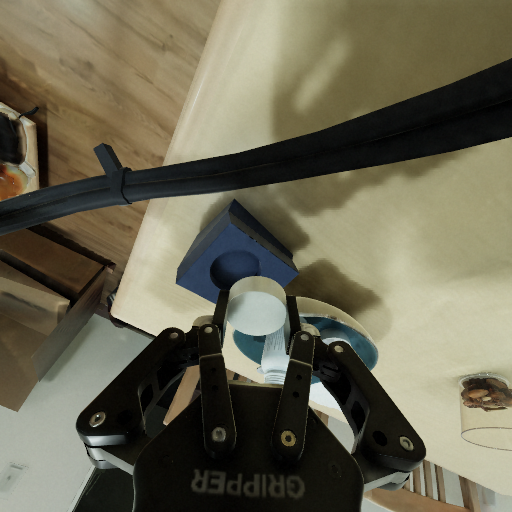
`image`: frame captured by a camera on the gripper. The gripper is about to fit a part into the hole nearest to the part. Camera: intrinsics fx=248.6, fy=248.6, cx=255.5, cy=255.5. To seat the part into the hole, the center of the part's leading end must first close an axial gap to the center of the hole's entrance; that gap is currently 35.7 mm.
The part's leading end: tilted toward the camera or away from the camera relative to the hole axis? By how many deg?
away, 3°

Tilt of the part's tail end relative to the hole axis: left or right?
left

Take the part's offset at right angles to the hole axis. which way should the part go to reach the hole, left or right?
left

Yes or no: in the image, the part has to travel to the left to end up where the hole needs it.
Yes

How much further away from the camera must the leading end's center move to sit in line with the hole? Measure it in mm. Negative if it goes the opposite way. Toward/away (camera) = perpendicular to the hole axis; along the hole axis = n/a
-2.8

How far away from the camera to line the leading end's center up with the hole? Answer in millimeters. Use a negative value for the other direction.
-2.8

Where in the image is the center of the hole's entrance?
(236, 272)

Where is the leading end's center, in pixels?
(257, 299)

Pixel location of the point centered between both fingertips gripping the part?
(256, 301)

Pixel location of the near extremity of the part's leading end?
(252, 276)

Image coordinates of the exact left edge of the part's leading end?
(228, 301)

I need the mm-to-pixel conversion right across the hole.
1.2

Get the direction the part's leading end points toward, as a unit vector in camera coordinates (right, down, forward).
[0.04, -0.54, 0.84]

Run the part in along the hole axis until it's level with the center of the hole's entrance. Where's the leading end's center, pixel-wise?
(249, 271)

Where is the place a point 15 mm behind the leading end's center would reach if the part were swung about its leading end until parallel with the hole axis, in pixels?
(261, 313)

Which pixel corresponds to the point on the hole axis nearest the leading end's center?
(241, 300)
